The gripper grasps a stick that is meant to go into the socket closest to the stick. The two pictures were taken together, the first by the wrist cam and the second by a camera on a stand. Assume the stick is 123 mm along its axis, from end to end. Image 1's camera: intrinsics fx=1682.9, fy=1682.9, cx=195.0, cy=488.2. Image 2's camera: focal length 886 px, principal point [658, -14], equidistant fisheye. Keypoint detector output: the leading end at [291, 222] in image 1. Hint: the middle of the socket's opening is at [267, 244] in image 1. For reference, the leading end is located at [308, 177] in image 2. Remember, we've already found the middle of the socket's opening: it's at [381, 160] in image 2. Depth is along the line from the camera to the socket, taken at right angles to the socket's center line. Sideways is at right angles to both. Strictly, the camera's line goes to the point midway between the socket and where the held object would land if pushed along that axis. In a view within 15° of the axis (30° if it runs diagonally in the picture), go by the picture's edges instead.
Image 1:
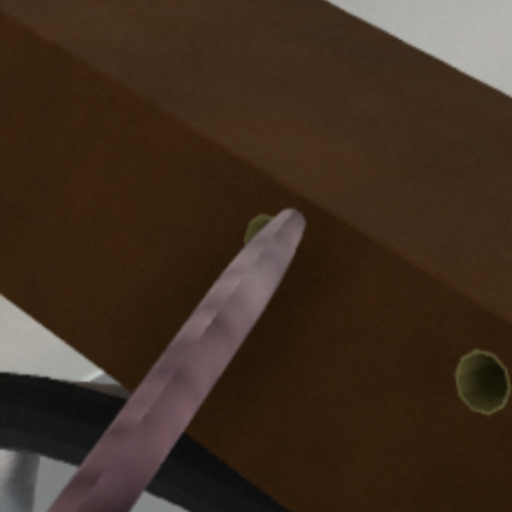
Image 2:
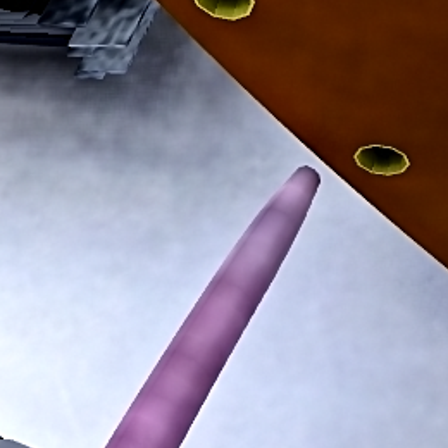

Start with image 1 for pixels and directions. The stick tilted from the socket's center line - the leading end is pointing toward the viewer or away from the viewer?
away
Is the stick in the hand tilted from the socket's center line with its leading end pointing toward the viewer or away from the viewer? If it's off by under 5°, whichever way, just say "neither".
away
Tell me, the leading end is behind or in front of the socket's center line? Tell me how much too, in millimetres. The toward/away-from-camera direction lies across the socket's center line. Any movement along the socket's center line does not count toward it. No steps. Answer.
in front, 6.8 mm
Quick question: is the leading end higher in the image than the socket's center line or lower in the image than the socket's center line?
higher
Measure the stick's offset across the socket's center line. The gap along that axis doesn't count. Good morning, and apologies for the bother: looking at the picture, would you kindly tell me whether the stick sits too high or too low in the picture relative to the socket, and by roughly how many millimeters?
Too high, by 1.4 mm
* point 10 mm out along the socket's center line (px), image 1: [190, 262]
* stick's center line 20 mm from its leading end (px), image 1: [220, 324]
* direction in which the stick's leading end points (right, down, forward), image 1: [0.32, -0.52, 0.79]
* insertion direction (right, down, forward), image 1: [0.70, -0.25, 0.67]
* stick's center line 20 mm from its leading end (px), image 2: [224, 309]
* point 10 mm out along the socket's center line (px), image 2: [371, 251]
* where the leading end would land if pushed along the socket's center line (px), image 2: [313, 145]
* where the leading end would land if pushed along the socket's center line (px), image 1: [318, 216]
